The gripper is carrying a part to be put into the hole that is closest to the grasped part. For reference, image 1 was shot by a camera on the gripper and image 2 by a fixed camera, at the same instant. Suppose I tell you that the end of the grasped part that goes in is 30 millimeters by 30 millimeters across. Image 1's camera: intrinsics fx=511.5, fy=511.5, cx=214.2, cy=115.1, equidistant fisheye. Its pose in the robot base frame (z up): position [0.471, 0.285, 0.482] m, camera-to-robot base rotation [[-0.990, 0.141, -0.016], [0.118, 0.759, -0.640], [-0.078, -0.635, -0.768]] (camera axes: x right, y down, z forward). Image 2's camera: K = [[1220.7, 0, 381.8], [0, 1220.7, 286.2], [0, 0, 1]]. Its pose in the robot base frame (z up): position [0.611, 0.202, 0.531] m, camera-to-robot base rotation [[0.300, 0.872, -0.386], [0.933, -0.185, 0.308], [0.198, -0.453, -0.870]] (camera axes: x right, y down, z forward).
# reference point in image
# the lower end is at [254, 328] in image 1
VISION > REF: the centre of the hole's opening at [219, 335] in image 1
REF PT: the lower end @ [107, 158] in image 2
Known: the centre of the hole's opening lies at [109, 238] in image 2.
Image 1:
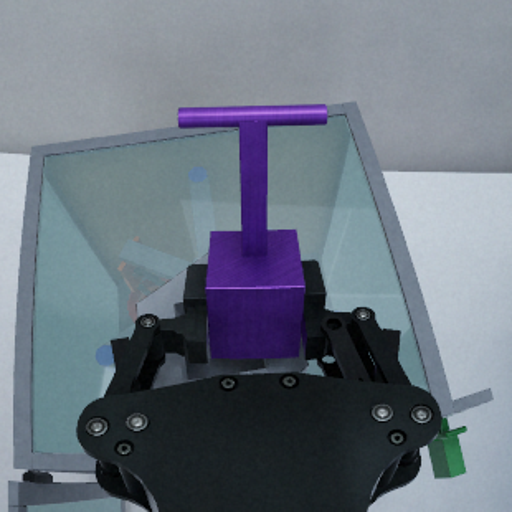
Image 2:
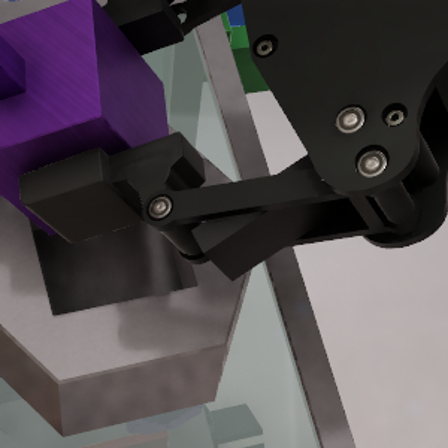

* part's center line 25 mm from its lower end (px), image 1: [254, 277]
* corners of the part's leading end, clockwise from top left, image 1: [214, 300], [292, 299], [299, 357], [210, 359]
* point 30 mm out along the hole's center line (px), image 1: [212, 312]
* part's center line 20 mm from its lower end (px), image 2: [61, 112]
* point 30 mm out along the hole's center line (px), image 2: [110, 165]
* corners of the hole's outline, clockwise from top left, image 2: [21, 190], [162, 166], [198, 286], [52, 316]
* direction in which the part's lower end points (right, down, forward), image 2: [0.27, 0.39, 0.88]
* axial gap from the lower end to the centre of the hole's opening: 11.4 mm
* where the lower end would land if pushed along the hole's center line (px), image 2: [107, 186]
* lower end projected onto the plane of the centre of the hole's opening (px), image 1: [254, 336]
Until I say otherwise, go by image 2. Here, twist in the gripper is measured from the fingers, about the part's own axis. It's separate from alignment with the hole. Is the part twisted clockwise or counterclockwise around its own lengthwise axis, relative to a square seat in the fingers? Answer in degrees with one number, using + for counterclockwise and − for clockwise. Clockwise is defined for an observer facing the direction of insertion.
-1
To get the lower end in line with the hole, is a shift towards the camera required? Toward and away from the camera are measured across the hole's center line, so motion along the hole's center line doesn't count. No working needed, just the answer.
yes
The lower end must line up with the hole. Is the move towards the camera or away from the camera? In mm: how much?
13.6 mm towards
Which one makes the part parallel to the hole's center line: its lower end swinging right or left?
left
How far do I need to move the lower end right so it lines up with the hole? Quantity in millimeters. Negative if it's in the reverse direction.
+0.6
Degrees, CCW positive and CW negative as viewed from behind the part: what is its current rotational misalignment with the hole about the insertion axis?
-9°
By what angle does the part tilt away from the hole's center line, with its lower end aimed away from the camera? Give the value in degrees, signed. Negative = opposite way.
+1
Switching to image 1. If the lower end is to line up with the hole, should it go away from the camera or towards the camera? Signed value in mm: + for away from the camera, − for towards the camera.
+2.5
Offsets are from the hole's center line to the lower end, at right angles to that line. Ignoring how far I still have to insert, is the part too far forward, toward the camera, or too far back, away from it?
It's too far forward.
